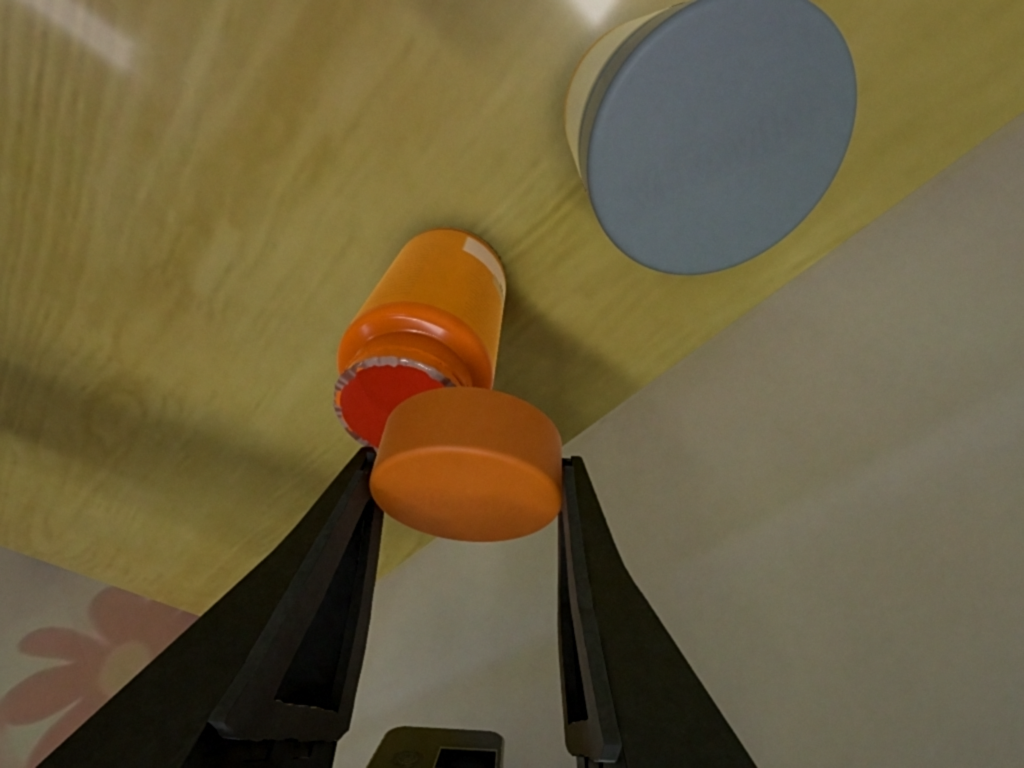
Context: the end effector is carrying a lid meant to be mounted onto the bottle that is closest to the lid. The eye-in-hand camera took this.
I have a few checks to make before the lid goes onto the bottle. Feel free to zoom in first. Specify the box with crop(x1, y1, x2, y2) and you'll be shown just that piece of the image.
crop(190, 160, 710, 680)
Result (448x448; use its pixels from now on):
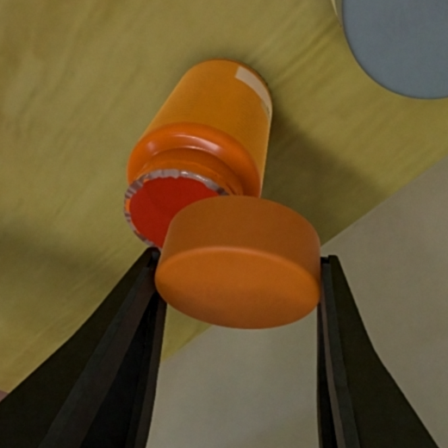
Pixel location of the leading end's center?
(244, 245)
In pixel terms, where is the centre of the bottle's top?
(181, 219)
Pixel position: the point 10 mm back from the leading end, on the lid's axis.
(240, 271)
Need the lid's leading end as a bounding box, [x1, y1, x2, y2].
[168, 194, 320, 283]
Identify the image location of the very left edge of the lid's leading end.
(168, 229)
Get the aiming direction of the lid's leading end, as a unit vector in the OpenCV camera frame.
[0.06, -0.73, 0.68]
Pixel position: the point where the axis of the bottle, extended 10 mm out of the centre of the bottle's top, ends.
(173, 239)
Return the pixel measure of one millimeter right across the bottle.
3.0
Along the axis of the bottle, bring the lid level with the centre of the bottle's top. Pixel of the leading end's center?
(247, 229)
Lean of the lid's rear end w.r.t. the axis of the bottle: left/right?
right
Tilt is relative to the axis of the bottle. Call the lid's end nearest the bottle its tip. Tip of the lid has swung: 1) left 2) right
1
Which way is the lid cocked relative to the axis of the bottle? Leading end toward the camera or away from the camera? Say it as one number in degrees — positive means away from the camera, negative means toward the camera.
-10
